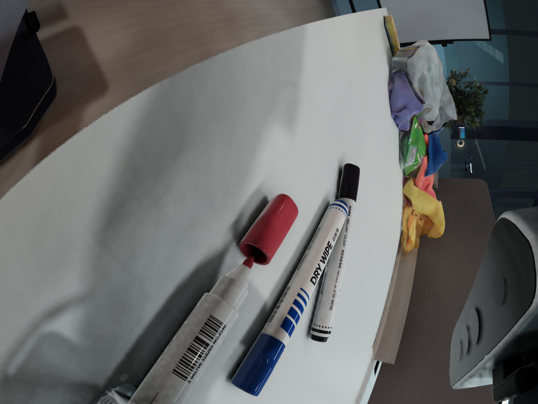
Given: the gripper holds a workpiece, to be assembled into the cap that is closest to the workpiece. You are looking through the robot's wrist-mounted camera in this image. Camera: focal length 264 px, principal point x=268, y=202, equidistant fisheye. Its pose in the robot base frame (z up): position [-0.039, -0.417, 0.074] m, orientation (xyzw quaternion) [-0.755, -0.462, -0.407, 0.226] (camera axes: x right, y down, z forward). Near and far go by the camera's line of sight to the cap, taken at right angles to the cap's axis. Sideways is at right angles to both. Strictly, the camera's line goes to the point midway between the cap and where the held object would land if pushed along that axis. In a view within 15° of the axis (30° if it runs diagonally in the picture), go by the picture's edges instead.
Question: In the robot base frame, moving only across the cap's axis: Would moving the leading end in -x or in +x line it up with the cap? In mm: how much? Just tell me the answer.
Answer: +x, 2 mm
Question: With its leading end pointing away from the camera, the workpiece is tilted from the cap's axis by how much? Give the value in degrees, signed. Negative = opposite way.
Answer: -1
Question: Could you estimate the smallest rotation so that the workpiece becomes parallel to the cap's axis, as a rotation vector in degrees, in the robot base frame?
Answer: [0, 0, -1]
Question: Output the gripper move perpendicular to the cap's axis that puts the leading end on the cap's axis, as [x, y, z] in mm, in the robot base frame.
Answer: [1.7, 0.3, -1.8]
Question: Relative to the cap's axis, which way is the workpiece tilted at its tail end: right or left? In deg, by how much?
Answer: Right, 1°
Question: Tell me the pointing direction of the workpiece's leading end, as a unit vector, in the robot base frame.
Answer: [-0.21, 0.98, 0.00]
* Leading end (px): x=252, y=256
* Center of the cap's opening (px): x=254, y=253
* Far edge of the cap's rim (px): x=250, y=259
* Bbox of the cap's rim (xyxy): [241, 243, 267, 263]
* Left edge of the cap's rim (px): x=241, y=245
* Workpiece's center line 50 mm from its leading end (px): x=181, y=363
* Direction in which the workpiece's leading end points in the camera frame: [0.45, -0.64, 0.62]
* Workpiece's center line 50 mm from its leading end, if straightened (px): x=180, y=362
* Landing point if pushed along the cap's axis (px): x=255, y=251
